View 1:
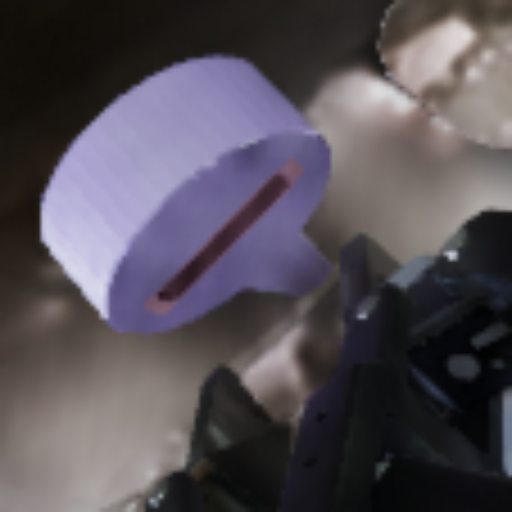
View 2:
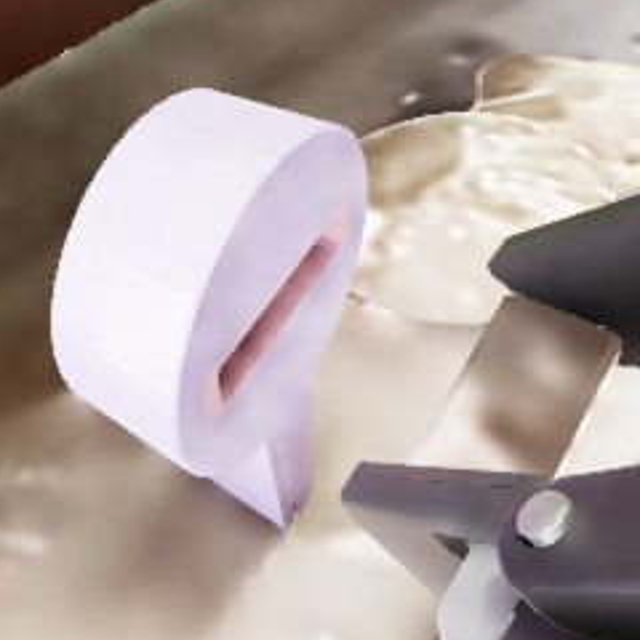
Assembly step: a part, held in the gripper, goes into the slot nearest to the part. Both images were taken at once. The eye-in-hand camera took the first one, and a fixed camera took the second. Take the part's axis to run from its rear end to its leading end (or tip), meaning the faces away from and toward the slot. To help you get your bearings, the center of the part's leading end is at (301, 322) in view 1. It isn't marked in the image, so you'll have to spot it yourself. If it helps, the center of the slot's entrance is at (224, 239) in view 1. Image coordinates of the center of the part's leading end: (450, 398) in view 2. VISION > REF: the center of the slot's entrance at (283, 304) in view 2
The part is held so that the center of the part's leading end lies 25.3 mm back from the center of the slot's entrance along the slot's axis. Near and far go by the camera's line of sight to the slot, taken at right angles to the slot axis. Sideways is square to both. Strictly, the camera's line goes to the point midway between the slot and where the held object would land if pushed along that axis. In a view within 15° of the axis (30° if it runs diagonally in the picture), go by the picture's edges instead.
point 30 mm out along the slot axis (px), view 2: (490, 400)
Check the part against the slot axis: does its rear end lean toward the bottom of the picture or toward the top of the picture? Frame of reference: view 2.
down
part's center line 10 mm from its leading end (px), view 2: (530, 440)
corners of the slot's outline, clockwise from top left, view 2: (338, 209), (339, 247), (223, 408), (216, 372)
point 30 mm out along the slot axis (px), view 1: (311, 335)
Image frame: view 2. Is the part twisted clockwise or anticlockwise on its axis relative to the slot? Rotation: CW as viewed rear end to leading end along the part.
anticlockwise
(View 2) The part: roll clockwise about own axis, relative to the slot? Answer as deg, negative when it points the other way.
-9
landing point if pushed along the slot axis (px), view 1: (230, 243)
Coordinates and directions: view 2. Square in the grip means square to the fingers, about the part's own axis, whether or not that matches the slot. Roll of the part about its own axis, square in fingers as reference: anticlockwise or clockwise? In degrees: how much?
1° anticlockwise
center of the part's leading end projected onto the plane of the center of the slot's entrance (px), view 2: (284, 319)
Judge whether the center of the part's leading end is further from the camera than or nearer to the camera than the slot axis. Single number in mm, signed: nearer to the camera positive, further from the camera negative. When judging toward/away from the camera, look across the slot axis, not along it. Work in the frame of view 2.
-2.9
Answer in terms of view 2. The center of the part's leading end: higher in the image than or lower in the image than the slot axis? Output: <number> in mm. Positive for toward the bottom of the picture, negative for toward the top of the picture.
2.2
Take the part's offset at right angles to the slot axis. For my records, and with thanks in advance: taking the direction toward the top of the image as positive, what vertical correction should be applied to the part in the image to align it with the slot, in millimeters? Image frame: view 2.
+2.2 mm
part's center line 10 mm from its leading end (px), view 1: (330, 357)
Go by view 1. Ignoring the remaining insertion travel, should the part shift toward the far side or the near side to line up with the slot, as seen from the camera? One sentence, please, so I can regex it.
It should shift toward the near side.
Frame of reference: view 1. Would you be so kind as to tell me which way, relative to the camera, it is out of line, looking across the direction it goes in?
Away from the camera
